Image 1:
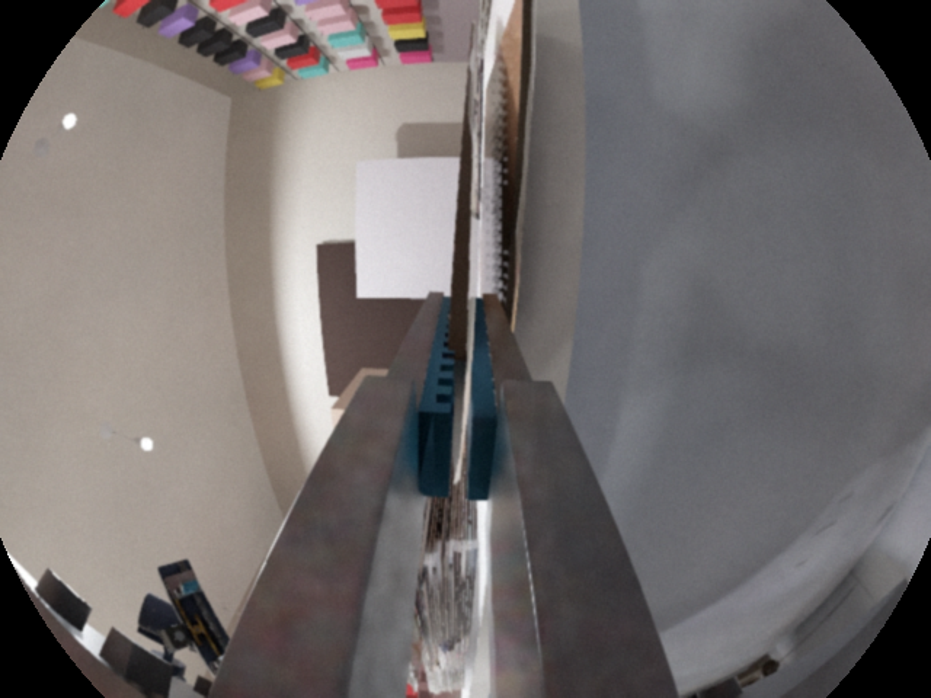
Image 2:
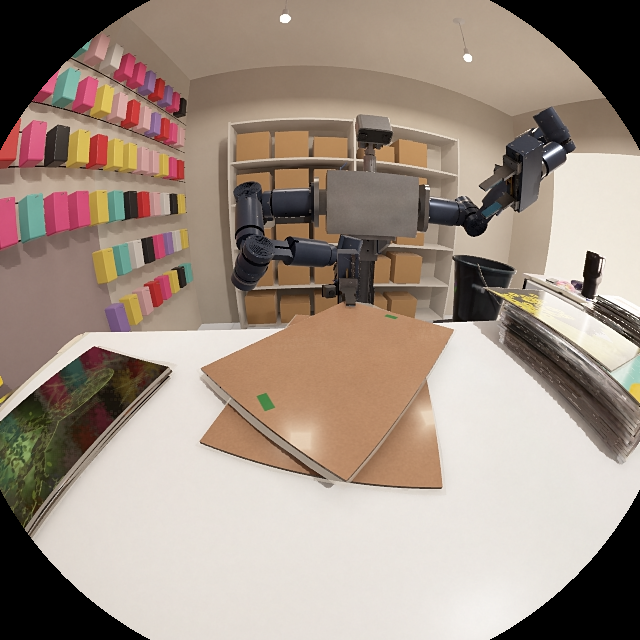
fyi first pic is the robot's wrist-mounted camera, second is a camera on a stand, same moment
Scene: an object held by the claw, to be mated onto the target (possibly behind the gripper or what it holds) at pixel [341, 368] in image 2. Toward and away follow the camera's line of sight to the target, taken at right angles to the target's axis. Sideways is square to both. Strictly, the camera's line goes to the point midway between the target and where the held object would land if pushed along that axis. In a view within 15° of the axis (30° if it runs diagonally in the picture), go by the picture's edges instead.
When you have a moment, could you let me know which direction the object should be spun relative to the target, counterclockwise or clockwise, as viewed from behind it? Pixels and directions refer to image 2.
Counterclockwise

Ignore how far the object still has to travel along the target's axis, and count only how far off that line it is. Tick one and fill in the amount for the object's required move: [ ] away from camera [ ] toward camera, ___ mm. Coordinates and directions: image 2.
Toward camera, 24.7 mm

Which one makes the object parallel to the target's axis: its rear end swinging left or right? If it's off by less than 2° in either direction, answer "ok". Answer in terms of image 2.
ok

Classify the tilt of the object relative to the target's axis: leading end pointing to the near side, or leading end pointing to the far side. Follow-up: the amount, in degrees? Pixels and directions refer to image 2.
Near side, 1°
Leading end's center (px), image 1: (469,227)
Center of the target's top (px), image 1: (487,211)
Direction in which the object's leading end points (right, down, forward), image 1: [1.00, 0.04, 0.01]
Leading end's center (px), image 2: (349,349)
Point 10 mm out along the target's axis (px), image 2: (341,361)
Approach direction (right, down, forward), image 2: [0.00, 0.91, 0.41]
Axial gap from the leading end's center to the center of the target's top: 11.7 mm
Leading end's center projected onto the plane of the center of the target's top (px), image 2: (348,357)
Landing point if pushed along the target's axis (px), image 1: (488,228)

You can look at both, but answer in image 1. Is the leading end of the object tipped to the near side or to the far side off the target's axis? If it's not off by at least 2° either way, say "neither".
neither
